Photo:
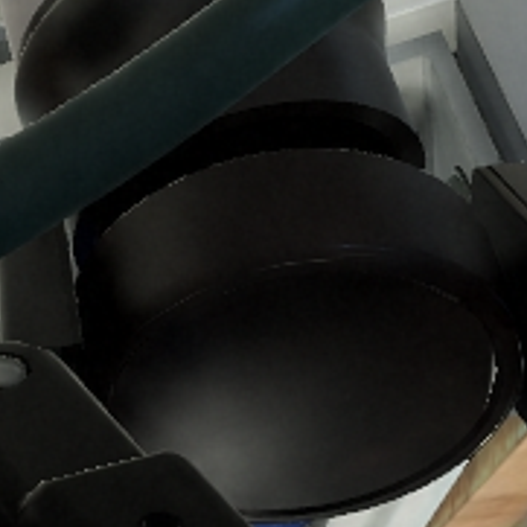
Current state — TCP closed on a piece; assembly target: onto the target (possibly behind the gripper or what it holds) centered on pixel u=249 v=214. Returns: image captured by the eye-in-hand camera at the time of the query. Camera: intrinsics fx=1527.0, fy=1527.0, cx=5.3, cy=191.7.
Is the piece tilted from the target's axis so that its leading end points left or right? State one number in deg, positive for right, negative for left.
+5
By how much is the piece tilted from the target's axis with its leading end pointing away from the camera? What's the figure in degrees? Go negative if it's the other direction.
+14
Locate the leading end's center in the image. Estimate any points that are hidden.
x=279, y=300
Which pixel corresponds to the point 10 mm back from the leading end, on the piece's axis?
x=295, y=374
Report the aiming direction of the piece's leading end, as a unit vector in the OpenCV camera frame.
[-0.04, -0.70, 0.71]
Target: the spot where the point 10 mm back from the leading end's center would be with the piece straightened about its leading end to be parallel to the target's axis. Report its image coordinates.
x=307, y=382
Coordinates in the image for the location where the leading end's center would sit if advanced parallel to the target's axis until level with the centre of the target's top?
x=250, y=214
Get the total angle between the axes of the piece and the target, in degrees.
14°
